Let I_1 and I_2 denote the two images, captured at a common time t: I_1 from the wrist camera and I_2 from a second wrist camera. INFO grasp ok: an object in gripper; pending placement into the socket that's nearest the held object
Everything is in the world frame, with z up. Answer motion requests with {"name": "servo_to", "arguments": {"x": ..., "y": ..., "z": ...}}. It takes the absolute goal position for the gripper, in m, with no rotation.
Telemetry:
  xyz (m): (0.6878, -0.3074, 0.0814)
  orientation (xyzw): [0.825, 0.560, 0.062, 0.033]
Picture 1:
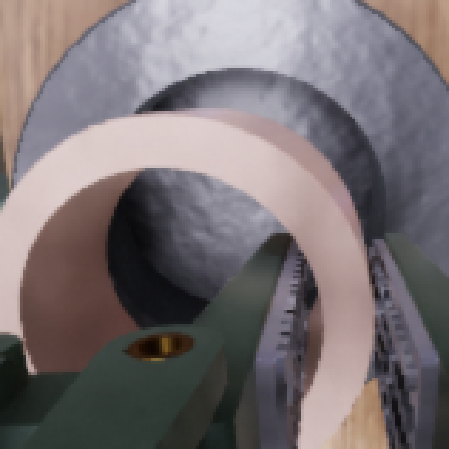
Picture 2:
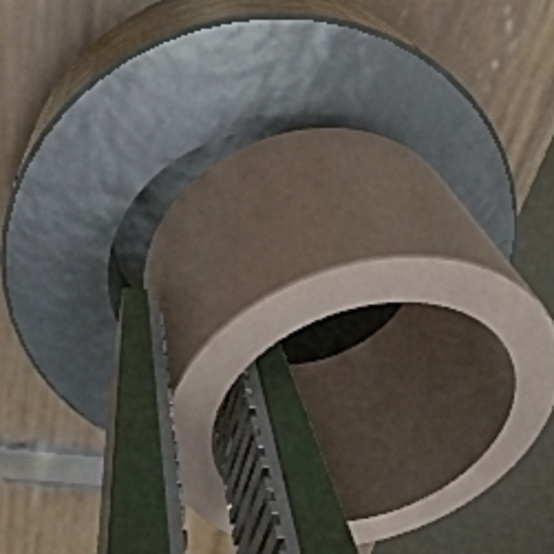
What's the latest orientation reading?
[0.825, 0.560, 0.062, 0.033]

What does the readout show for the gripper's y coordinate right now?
-0.3074 m
